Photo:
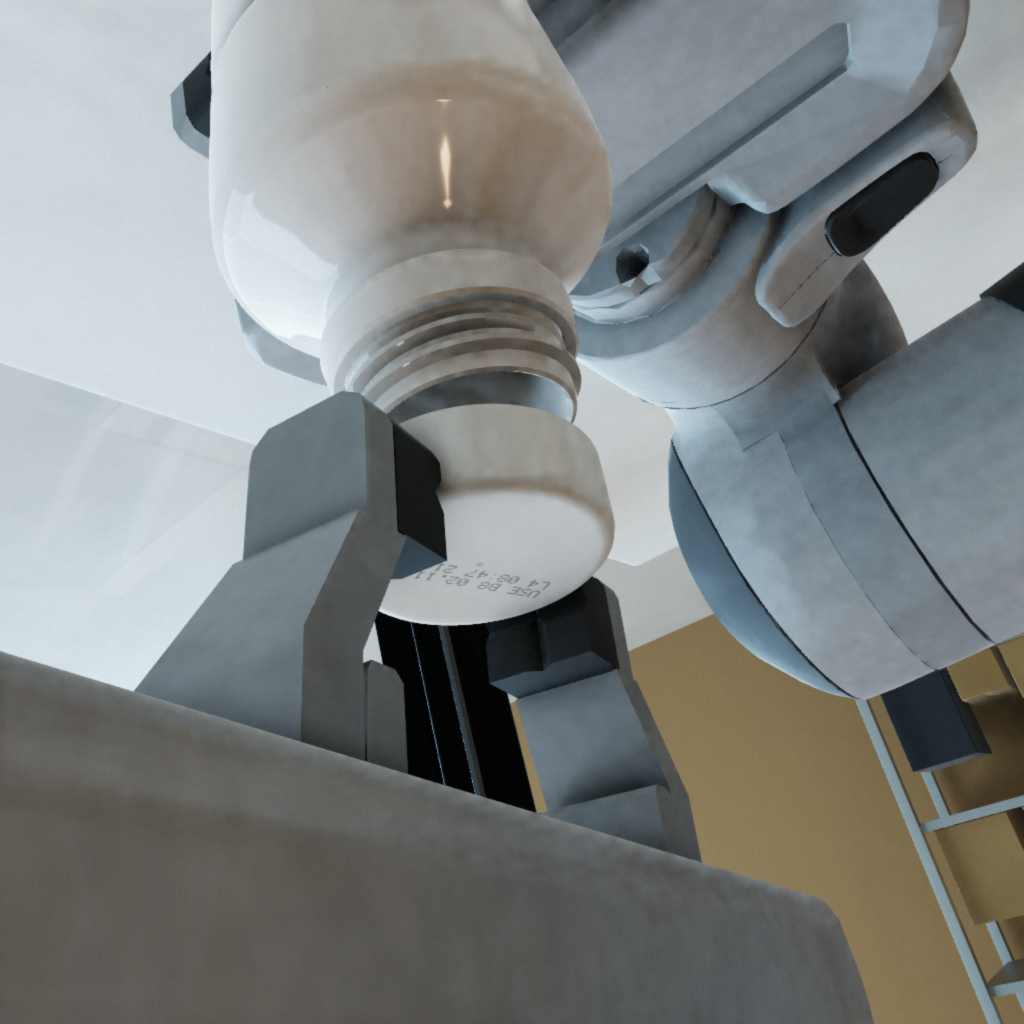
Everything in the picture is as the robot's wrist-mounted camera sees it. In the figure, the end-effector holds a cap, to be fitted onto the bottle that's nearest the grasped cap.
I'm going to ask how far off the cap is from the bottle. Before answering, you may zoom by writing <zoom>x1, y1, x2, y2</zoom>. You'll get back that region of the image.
<zoom>130, 140, 600, 610</zoom>
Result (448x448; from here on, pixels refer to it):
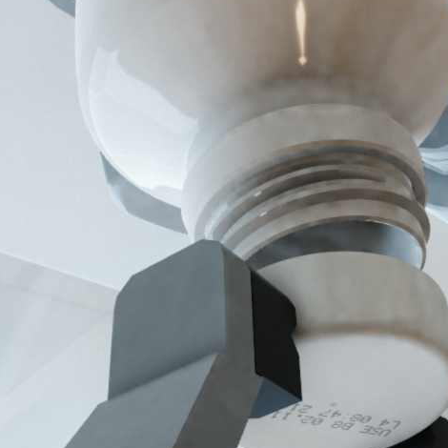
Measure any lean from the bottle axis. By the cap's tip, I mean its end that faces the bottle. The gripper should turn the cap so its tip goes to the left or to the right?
So the tip goes to the left.
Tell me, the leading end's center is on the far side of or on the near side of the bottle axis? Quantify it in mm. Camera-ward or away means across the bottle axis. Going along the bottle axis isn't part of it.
Far side, 0.1 mm
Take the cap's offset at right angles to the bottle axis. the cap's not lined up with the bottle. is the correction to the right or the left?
to the right
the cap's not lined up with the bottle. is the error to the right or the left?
to the left
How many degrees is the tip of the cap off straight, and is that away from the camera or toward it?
8°, away from the camera
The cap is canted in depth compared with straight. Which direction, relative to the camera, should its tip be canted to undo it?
Toward the camera
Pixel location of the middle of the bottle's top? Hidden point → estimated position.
[326, 280]
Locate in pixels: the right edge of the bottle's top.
[429, 253]
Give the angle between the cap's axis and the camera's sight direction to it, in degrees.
55°
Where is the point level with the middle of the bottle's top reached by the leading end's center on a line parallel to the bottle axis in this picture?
[311, 284]
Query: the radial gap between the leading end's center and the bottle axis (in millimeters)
2.5 mm
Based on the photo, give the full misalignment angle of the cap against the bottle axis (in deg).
9°
